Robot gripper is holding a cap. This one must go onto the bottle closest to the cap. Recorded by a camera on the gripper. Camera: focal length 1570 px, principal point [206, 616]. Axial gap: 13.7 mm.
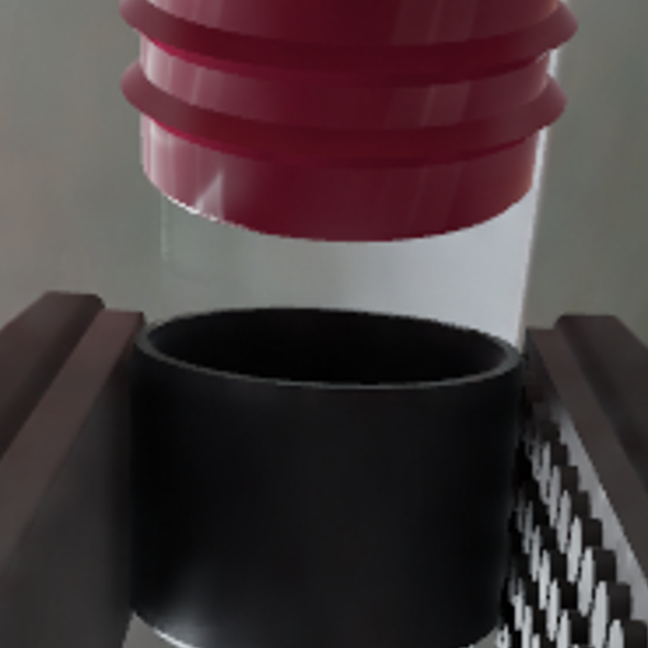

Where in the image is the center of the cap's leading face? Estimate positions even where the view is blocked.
[326, 342]

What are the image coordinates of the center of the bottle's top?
[336, 173]

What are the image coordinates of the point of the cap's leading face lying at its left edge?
[128, 332]

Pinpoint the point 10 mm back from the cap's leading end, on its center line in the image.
[317, 489]

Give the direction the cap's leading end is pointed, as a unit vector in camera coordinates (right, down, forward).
[0.03, -0.93, -0.37]

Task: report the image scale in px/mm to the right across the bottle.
17.6

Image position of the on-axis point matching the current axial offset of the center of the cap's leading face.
[322, 391]

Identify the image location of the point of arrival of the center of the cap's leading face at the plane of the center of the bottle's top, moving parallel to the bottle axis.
[340, 134]

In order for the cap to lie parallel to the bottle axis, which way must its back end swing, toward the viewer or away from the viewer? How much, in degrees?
13° away

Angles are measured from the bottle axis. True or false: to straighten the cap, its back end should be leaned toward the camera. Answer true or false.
false

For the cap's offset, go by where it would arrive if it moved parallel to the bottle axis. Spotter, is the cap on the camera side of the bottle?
No

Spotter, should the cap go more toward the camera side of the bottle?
Yes
